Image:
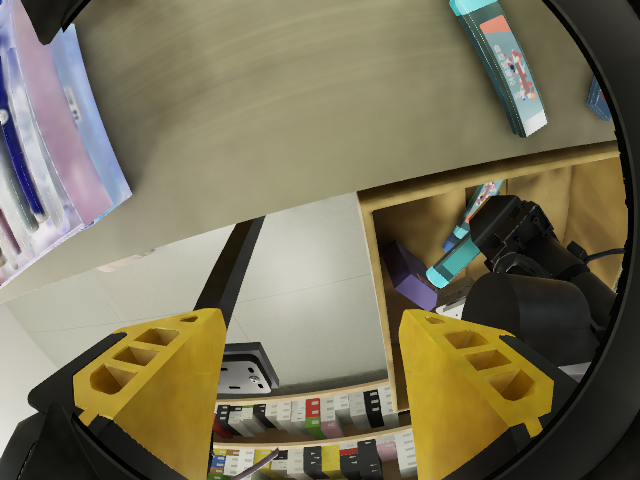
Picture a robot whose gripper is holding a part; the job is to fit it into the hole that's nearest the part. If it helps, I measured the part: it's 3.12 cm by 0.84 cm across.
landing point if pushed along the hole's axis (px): (428, 285)
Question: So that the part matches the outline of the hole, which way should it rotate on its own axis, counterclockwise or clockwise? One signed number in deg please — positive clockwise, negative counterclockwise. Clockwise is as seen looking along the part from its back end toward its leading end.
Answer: -7
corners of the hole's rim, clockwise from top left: (418, 274), (433, 286), (436, 291), (420, 279)
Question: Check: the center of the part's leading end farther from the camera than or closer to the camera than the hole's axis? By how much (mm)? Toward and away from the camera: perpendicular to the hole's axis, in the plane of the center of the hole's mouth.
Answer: Can't tell exactly from this view: probably between 21.0 mm closer and 2.0 mm farther. A closer look or another angle would help.
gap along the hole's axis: 5.2 mm
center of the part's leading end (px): (431, 282)
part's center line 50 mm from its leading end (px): (462, 253)
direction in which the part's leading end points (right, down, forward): [-0.62, 0.69, 0.37]
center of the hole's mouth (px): (427, 283)
